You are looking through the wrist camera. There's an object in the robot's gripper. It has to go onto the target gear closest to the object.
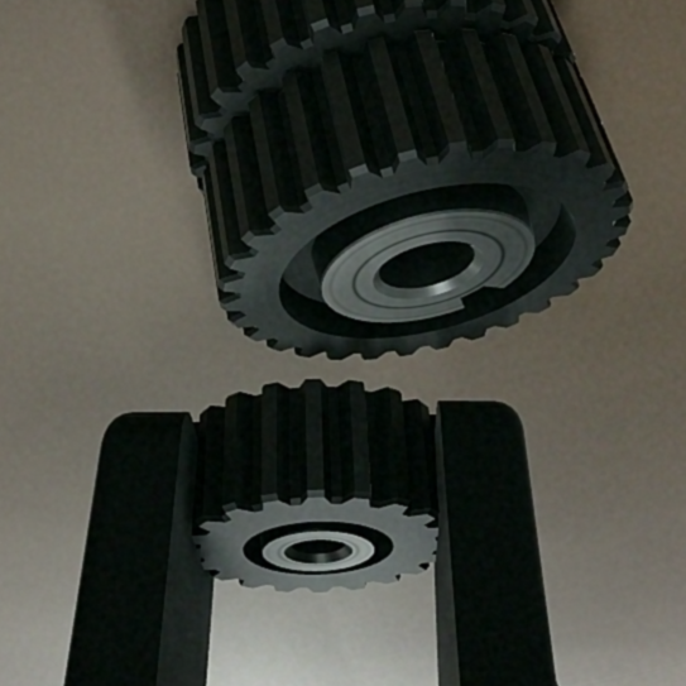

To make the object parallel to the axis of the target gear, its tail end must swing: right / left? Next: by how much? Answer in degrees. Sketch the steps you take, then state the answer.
Leading end at (315, 438)
10 mm back along its center line: (318, 555)
If it were straight, that would be at (337, 556)
The difference has a component of 17.3 px left
At about 12.36 px/mm, that's 17.3 / 12.36 = 1.4 mm
Its tail end leans asin(1.4 / 10) = 8° that way, so its leading end points right
=> right, 8 degrees

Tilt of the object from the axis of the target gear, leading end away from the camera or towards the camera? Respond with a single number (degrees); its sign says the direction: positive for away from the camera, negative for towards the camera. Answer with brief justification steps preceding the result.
If it were straight, the object would be seen about 70° from end-on
It's seen about 65° from end-on
Its tail end leans 70 - 65 = 5° towards the camera, so its leading end points away from the camera
=> 5

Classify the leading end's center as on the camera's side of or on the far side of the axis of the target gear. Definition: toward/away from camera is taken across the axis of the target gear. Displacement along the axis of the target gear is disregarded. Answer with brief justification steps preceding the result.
Leading end at (315, 438), target gear at (428, 270)
Gap along the axis ≈ 5.3 mm
Pushed straight on, it lands at (305, 381)
Its miss has a component of 81.2 px away from the camera
Scale that way ≈ 5.05 px/mm
Offset = 81.2 / 5.05 = 16.1 mm
=> far side
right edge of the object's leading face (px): (444, 427)
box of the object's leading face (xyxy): [186, 377, 444, 489]
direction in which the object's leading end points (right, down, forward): [-0.03, -0.76, 0.65]
